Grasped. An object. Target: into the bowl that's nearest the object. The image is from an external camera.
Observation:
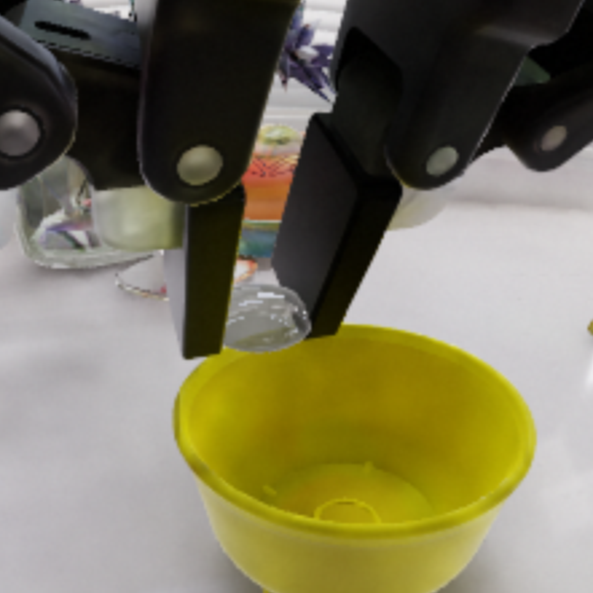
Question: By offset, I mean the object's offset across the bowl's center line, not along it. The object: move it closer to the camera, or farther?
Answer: Closer

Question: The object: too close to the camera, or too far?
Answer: Too far

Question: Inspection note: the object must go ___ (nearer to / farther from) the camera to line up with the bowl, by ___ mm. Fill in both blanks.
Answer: Nearer to, 15 mm

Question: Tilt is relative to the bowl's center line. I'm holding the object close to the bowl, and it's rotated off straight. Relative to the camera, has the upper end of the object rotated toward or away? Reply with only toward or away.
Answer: toward

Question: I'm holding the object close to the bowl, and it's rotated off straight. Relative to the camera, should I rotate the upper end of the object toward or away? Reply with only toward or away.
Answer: away

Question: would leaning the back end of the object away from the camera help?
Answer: yes

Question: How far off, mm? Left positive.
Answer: 17 mm
